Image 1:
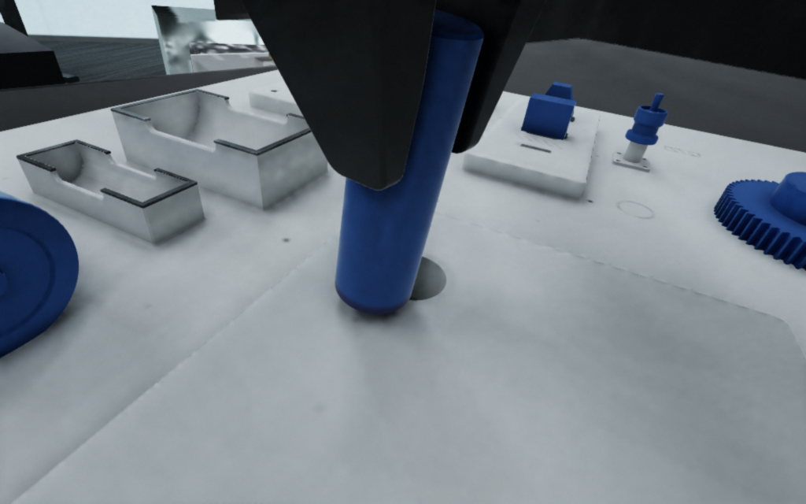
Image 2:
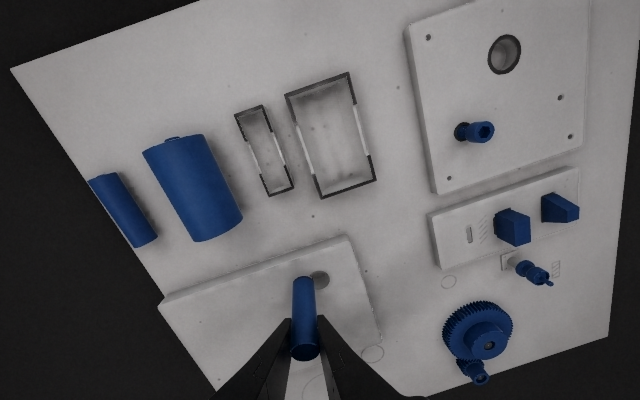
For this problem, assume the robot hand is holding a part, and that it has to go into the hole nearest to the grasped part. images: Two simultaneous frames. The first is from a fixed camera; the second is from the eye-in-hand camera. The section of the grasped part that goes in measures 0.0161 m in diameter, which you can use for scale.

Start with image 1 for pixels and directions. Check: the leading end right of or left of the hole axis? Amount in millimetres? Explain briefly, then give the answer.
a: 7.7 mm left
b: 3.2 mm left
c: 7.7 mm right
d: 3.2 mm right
Leading end at (373,286), hole at (410,275)
Gap along the axis ≈ 3.0 mm
Pushed straight in, it lands at (372,297)
Its miss has a component of 34.7 px left
Scale that way ≈ 4.52 px/mm
Offset = 34.7 / 4.52 = 7.7 mm
Final answer: a
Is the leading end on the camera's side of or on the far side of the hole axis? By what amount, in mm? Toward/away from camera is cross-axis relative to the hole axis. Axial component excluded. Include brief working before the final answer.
Image 1: leading end at (373,286), hole at (410,275)
Image 2: leading end at (303,283), hole at (318,280)
Let g be the gap along the axis, d the offset away from image 1's camera, and s the offset to the right in image 1
s ≈ -7.7 mm
In image 1 it looks -3.3 mm out along the axis: 0.79 g + 0.62 d + 0.03 s = -3.3
In image 2 it looks 0.8 mm out along the axis: 0.6 g - 0.45 d + 0.66 s = 0.8
Solving: g = 3.1 mm, d = -8.9 mm
Final answer: Camera's side, 8.9 mm
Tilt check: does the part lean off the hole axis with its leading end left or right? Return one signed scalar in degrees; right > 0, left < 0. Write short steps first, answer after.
Leading end at (373,286)
20 mm back along its center line: (389,207)
If it were straight, that would be at (379,200)
The difference has a component of 10.6 px right
At about 5.62 px/mm, that's 10.6 / 5.62 = 1.9 mm
Its rear end leans asin(1.9 / 20) = 5° that way, so its leading end points left
Final answer: -5
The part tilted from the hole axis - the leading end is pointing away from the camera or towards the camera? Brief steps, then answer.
Leading end at (373,286)
20 mm back along its center line: (389,207)
If it were straight, that would be at (379,200)
The difference has a component of 4.3 px towards the camera
At about 2.71 px/mm, that's 4.3 / 2.71 = 1.6 mm
Its rear end leans asin(1.6 / 20) = 5° that way, so its leading end points away from the camera
Final answer: Away
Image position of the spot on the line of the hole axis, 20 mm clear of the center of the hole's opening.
(420,197)
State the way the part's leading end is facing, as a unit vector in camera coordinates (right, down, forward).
[-0.18, 0.75, 0.63]
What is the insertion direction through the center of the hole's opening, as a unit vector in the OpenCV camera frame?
[-0.10, 0.81, 0.57]
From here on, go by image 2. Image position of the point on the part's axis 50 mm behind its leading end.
(305,353)
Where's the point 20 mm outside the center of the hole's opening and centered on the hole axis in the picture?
(321,299)
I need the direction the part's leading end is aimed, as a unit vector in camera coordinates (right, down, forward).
[-0.09, -0.41, 0.91]
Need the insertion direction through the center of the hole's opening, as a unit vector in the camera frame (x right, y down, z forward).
[-0.09, -0.29, 0.95]
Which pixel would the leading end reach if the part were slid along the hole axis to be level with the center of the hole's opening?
(303,281)
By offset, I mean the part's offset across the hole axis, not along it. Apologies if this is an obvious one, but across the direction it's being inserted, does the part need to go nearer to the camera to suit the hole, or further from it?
further
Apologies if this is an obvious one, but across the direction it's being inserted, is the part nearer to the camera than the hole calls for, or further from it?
nearer
